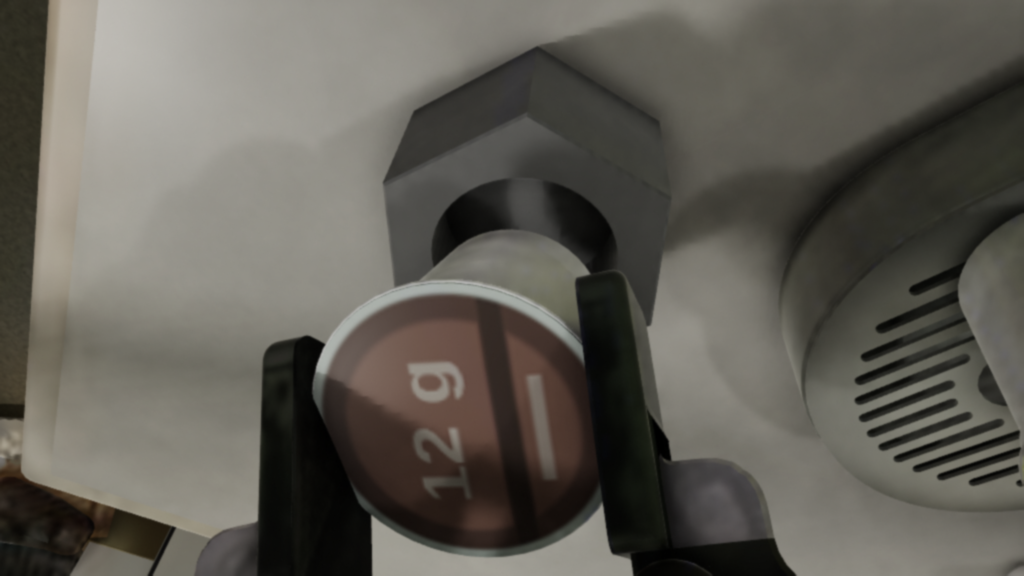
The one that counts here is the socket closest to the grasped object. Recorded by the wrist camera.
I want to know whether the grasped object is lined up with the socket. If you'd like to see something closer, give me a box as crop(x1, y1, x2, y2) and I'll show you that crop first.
crop(230, 46, 760, 576)
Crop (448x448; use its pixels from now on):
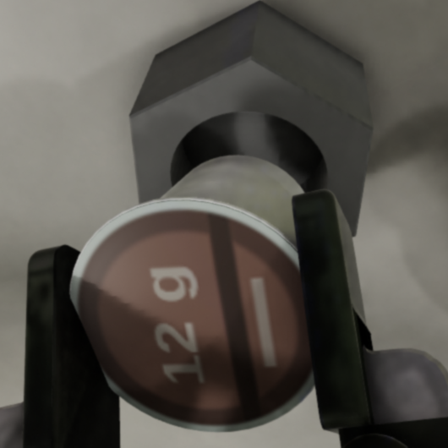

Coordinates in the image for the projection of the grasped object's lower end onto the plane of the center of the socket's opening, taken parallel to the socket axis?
(244, 198)

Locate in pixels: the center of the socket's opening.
(248, 180)

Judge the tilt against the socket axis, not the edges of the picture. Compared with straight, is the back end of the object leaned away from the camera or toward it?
Toward the camera

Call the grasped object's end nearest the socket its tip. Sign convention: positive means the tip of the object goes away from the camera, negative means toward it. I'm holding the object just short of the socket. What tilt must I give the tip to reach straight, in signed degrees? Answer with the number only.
-15.5

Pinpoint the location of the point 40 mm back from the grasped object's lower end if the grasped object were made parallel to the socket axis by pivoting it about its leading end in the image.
(225, 355)

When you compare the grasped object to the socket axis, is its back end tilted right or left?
Left

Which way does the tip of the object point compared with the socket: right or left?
Right

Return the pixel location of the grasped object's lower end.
(241, 224)

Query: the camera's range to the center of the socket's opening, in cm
15.9 cm

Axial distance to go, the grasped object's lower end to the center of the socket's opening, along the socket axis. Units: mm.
10.3 mm

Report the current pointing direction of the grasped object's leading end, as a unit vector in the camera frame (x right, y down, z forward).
[0.18, -0.37, 0.91]

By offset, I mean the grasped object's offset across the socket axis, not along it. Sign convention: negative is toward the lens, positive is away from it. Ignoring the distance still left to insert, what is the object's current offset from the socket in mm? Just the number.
5.8

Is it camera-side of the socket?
No.

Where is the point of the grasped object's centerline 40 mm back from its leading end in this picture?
(203, 308)

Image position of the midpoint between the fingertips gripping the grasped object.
(189, 230)
